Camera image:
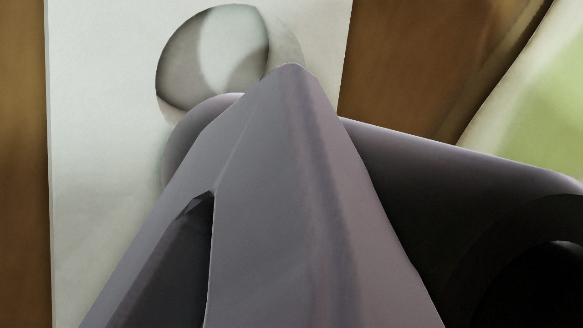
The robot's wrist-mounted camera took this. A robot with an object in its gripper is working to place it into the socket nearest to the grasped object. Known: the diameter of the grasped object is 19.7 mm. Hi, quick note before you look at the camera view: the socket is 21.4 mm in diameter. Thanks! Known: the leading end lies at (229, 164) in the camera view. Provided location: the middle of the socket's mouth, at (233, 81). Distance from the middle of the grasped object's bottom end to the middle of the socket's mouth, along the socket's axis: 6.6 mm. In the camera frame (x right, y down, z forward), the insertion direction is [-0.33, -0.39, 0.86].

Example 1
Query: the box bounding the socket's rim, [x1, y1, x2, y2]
[155, 3, 306, 153]
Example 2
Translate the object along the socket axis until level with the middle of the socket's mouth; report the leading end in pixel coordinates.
(218, 146)
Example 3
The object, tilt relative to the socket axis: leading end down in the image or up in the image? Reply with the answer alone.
Down
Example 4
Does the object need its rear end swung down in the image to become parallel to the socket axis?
Yes
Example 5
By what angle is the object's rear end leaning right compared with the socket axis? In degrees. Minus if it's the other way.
7
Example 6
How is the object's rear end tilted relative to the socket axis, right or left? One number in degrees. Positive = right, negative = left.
7
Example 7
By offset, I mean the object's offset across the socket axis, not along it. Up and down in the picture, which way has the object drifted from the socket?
Down
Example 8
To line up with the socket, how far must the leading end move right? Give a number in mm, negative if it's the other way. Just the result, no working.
2.6
